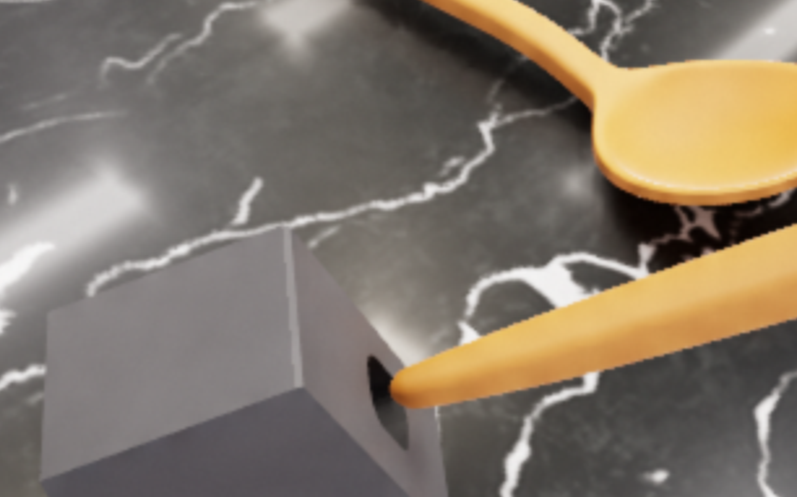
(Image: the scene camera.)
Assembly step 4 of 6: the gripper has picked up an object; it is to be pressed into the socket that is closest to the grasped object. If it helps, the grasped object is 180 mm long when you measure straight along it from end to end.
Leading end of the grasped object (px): (391,394)
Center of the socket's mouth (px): (389,403)
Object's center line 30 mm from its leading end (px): (675,307)
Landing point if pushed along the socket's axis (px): (382,397)
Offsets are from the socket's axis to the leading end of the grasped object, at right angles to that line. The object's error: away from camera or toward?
Toward the camera.
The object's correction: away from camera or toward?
Away from the camera.
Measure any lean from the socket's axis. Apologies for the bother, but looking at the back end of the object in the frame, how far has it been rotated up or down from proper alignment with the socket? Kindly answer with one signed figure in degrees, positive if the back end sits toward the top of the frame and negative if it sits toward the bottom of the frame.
-3°
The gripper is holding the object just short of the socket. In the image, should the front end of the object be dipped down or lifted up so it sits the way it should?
down
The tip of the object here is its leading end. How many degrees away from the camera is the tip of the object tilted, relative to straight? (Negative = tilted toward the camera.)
-2°
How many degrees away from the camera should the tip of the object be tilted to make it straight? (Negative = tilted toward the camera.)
2°
